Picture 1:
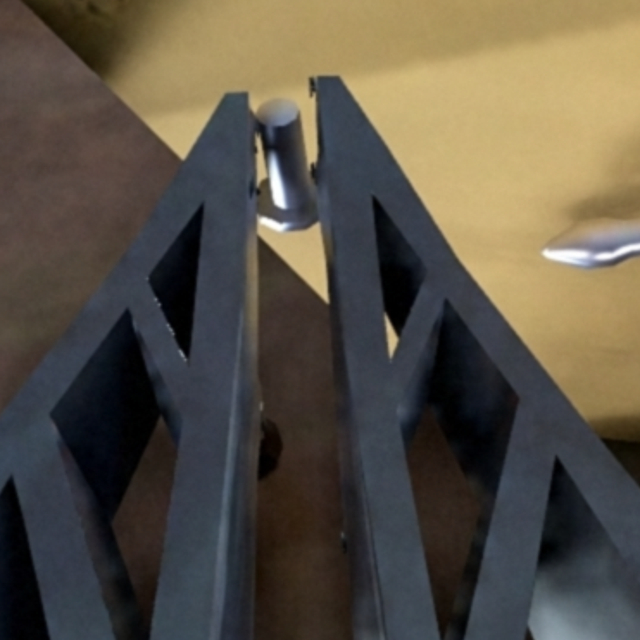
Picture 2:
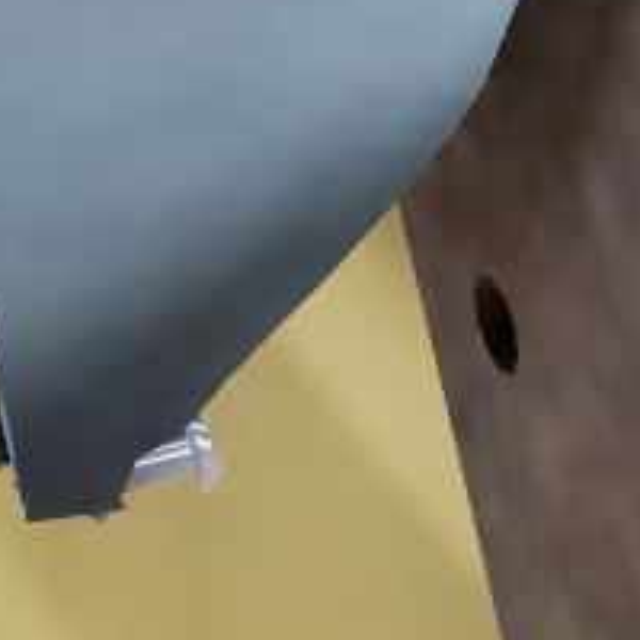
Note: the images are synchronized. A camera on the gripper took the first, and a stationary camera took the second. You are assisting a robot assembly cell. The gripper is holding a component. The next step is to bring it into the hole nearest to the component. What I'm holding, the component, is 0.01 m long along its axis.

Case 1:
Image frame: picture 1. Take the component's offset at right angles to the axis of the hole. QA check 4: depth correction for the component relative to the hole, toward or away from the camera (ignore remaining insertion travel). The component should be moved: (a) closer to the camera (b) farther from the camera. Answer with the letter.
a
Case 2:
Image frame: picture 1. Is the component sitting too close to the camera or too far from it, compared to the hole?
Too far
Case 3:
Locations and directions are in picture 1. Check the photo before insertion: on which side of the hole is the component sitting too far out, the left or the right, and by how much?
The right, 7.6 mm
